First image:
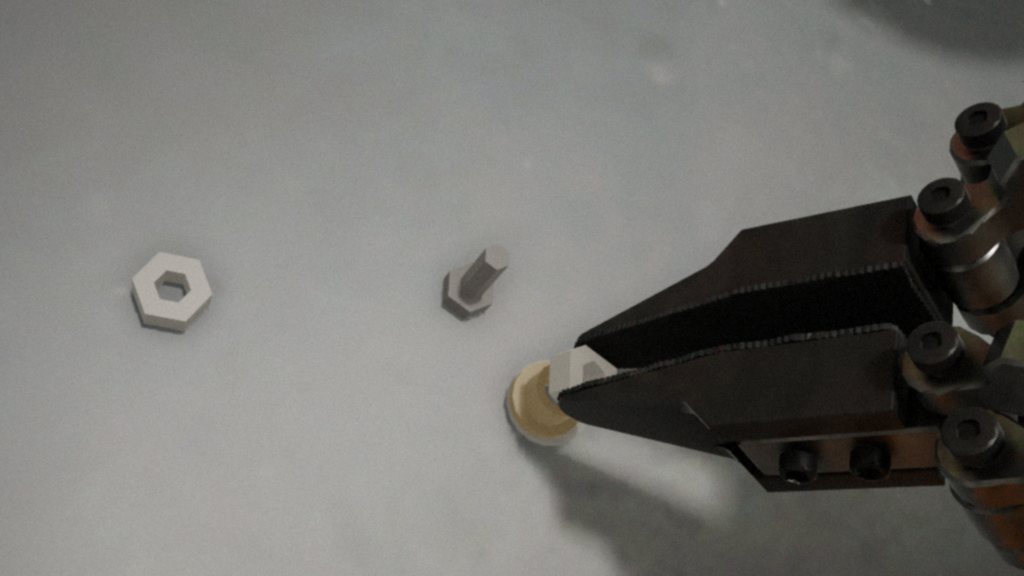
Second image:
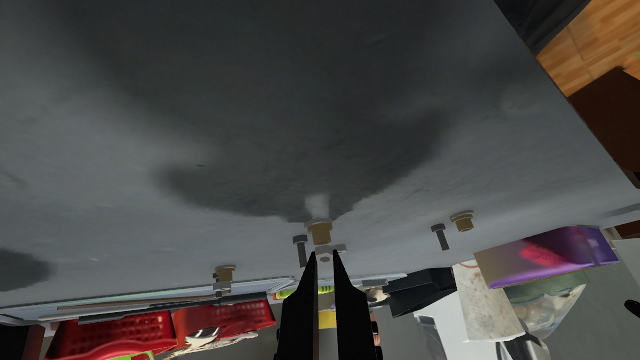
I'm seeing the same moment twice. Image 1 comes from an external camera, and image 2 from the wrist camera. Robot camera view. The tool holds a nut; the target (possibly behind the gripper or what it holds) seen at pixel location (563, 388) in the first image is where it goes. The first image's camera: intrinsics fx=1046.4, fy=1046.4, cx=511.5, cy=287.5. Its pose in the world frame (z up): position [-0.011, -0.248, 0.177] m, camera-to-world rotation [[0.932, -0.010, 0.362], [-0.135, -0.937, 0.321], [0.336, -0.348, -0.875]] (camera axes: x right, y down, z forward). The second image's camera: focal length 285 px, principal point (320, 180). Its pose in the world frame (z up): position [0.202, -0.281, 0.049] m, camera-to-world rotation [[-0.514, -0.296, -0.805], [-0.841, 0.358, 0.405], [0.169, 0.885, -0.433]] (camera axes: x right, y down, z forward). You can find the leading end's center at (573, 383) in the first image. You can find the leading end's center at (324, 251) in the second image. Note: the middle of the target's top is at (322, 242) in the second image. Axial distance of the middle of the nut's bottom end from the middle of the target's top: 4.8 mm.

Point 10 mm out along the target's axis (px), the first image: (585, 372)
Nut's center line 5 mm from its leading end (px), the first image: (593, 377)
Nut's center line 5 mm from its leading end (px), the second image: (324, 259)
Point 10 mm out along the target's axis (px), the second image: (325, 261)
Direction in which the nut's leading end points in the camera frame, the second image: [-0.03, -0.69, 0.72]
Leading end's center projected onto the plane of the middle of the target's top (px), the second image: (323, 242)
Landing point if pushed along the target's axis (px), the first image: (562, 390)
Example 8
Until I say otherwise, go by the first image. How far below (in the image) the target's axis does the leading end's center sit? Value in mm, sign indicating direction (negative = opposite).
0.3
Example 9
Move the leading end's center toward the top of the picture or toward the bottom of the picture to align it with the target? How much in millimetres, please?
0.3 mm up
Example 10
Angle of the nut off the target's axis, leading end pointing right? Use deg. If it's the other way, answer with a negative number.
-22
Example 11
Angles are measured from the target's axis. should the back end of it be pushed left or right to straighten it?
left
